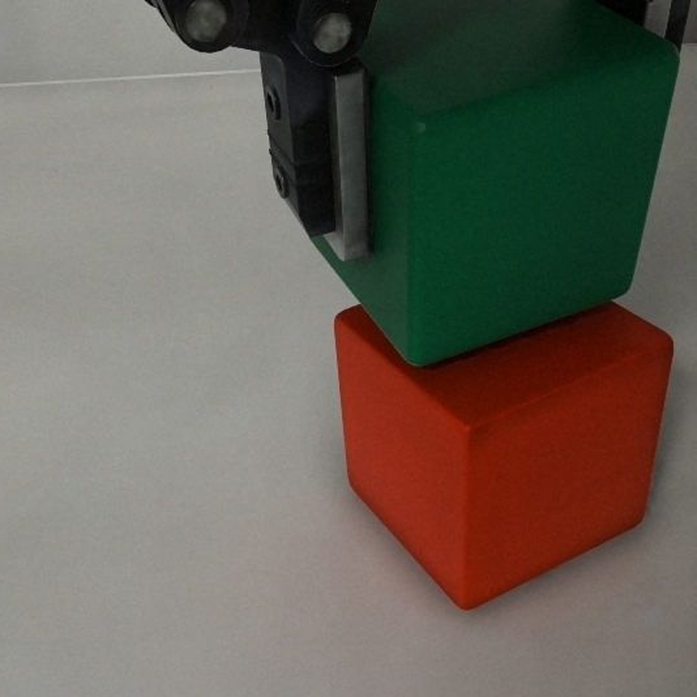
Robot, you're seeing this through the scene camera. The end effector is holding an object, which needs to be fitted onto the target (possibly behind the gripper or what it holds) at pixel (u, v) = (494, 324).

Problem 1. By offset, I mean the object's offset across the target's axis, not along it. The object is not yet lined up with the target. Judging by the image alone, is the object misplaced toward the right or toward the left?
Toward the left

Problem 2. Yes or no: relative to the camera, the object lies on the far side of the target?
Yes

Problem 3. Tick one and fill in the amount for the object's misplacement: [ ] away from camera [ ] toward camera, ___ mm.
Away from camera, 13 mm

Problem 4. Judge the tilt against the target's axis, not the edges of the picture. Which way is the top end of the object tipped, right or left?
It's tipped right.

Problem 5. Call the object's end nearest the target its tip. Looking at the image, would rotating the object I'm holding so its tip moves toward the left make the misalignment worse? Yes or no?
Yes

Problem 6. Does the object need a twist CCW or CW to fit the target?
It needs a 5° twist CCW.

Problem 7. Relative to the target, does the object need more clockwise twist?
No.

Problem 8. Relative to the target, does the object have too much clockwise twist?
Yes.

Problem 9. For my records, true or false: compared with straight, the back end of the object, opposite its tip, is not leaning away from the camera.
True
